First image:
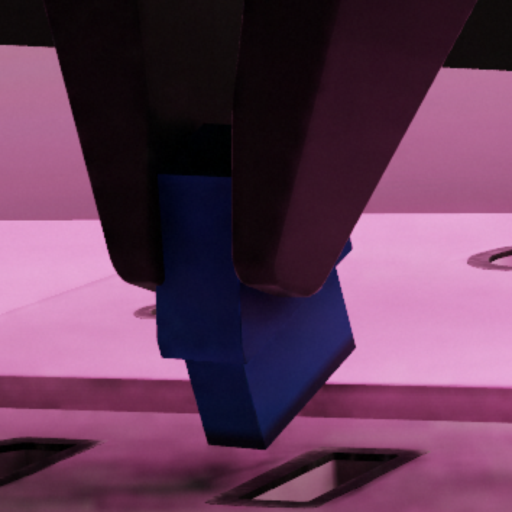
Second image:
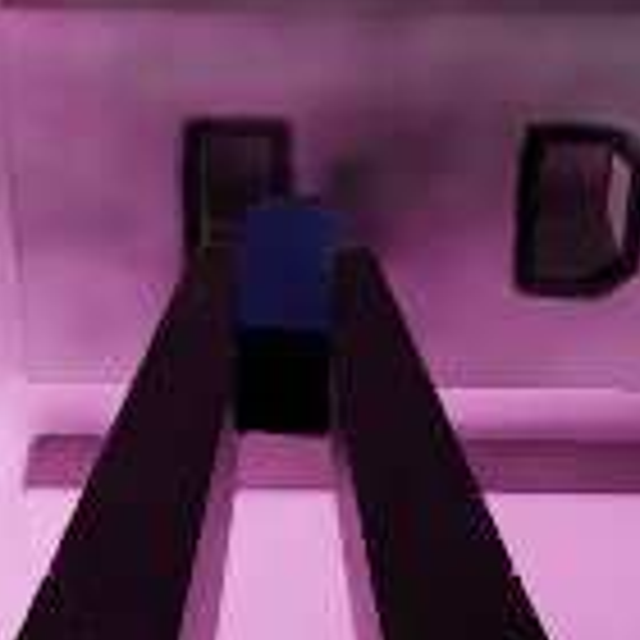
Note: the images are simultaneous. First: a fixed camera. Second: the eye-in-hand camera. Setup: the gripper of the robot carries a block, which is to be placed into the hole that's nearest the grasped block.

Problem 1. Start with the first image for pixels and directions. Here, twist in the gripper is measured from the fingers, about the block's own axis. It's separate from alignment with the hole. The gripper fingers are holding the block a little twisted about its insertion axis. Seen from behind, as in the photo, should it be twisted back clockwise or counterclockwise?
Counterclockwise
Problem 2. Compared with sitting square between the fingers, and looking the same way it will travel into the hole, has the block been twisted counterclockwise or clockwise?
clockwise
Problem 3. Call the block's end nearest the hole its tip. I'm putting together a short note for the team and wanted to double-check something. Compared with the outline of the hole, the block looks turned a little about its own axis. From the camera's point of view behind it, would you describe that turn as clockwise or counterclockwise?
Clockwise
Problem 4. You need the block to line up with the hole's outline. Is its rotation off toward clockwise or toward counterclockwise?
It's off toward clockwise.
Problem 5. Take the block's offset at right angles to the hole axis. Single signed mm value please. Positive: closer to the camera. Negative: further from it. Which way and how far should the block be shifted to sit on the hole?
6.1
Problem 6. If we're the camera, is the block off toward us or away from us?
away from us
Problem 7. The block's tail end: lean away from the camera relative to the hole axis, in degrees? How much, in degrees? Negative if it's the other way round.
-18
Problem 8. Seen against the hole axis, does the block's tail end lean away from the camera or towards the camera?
towards
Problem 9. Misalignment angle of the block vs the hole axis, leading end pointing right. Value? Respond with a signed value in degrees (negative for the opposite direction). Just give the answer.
9
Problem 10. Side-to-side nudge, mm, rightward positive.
2.9 mm
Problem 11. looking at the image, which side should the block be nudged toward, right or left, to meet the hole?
right
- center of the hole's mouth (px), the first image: (320, 476)
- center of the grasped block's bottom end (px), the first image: (282, 395)
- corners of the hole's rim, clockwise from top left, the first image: (235, 498), (331, 452), (402, 454), (308, 502)
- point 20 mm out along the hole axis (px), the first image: (303, 266)
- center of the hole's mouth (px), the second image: (237, 209)
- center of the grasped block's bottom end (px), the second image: (287, 280)
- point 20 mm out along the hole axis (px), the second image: (229, 336)
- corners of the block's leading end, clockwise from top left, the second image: (263, 192), (324, 197), (310, 367), (249, 362)
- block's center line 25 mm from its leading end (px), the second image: (282, 375)
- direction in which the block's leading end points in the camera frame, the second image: [0.02, -0.10, 0.99]
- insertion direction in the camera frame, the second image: [0.01, -0.44, 0.90]
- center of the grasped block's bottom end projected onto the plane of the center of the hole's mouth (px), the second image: (287, 239)
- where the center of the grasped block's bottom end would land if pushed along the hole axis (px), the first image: (288, 465)
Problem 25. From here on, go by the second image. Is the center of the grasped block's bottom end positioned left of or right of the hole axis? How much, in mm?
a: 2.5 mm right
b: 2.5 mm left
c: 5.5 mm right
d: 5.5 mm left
c
